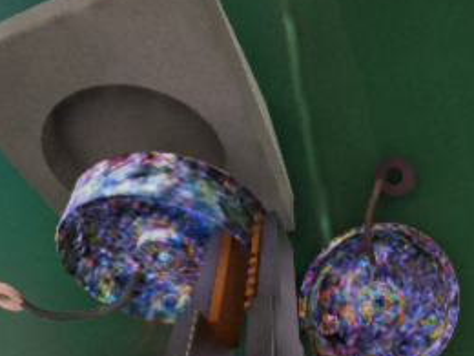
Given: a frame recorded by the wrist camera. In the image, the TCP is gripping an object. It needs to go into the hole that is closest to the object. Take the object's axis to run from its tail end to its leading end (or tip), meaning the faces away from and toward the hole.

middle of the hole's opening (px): [131, 161]
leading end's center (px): [169, 227]
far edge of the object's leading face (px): [154, 280]
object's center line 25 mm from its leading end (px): [155, 283]
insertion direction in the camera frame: [0.08, -0.70, 0.71]
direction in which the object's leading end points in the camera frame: [0.15, -0.62, 0.77]
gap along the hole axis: 33.8 mm
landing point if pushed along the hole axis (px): [180, 161]

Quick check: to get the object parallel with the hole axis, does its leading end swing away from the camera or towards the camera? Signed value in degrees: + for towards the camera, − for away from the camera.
+4

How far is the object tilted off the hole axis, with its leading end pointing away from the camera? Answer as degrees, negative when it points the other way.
+4

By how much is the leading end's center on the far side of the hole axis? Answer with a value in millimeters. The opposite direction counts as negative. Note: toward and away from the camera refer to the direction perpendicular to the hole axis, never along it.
-6.3

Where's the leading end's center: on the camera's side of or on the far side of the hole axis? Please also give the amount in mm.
camera's side, 6.3 mm

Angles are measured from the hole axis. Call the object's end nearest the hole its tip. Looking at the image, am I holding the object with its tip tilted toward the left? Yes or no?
No
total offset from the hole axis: 20.9 mm
